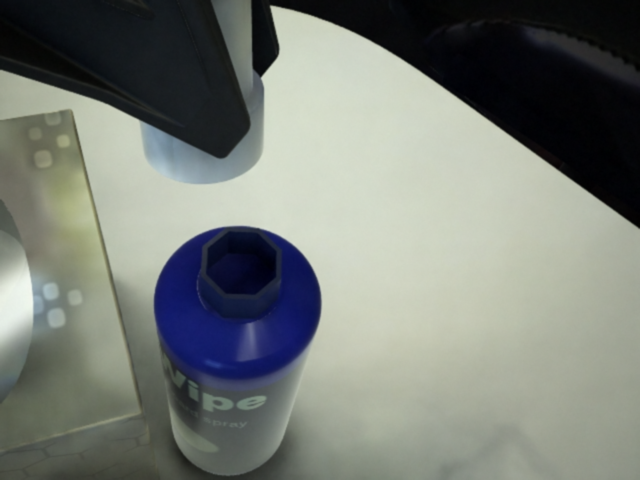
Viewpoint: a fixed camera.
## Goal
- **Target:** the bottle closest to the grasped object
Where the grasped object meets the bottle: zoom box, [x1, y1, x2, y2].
[80, 50, 380, 350]
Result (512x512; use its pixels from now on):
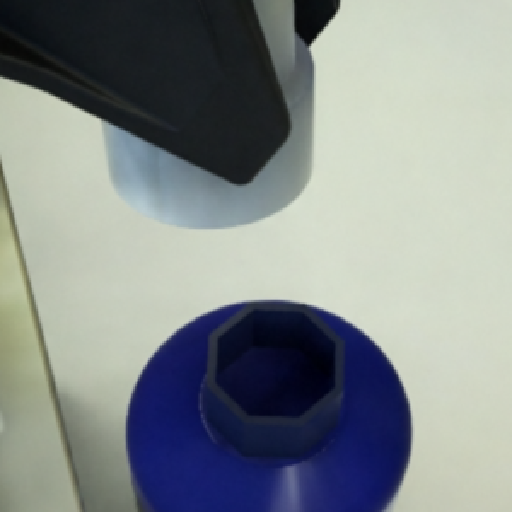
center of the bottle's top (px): [275, 362]
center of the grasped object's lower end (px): [211, 163]
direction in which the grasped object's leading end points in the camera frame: [-0.06, 0.70, 0.71]
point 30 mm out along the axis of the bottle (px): [282, 269]
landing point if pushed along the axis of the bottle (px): [213, 292]
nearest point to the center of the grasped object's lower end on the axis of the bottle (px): [284, 242]
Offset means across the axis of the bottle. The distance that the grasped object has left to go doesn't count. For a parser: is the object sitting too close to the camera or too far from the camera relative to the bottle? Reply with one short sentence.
It is too far from the camera.
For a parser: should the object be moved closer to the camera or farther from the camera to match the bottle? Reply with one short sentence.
It should be moved closer to the camera.
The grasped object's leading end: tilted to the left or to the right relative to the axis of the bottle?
right
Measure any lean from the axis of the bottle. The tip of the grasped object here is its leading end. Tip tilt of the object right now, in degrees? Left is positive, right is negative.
-3°
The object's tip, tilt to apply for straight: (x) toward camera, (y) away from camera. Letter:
y
